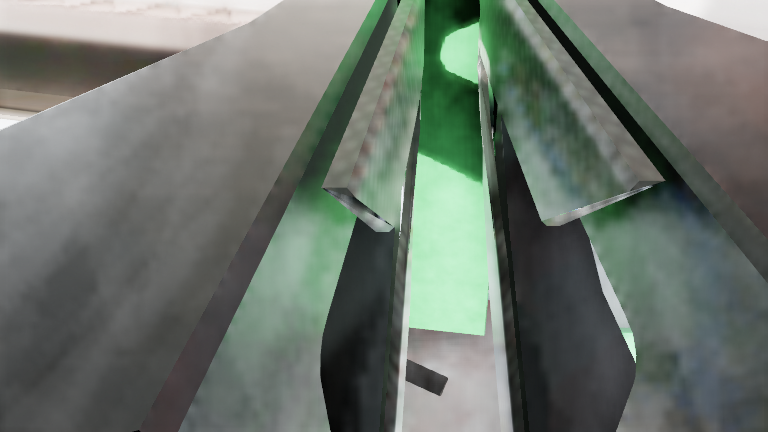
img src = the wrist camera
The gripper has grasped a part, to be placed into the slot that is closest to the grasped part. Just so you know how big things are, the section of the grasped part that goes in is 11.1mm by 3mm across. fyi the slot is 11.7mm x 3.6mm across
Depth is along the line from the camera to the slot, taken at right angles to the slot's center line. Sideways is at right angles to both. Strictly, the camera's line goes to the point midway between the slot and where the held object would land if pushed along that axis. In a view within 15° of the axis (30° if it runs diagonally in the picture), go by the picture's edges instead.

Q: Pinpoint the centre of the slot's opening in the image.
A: (408, 370)
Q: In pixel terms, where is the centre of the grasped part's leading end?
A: (447, 324)
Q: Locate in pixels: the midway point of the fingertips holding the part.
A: (452, 21)
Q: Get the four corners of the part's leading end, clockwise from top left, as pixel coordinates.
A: (410, 312), (486, 319), (484, 336), (407, 328)
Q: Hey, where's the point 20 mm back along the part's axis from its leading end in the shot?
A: (449, 223)
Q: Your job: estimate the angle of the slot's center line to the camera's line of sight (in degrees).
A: 34
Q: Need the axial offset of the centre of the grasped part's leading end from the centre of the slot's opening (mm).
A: 10
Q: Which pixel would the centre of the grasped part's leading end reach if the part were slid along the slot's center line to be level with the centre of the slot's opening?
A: (431, 360)
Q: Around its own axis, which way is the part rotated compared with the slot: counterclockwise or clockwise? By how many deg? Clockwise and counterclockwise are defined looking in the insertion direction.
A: 13° counterclockwise
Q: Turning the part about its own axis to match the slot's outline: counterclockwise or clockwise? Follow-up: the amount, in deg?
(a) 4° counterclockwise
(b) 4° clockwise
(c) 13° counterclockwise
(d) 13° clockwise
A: d
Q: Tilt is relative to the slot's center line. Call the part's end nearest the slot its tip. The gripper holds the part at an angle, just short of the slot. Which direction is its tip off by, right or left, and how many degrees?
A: Right, 13 degrees
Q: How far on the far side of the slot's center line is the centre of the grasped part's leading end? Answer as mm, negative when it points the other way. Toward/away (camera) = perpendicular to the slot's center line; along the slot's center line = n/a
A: 3
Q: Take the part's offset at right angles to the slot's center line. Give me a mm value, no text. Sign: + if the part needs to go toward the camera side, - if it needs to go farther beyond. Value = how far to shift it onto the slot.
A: 3
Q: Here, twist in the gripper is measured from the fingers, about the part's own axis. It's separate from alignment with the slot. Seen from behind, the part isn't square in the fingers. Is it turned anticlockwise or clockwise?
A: clockwise
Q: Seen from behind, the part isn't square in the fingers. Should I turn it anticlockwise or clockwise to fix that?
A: anticlockwise
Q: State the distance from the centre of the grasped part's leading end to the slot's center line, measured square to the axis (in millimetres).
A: 4
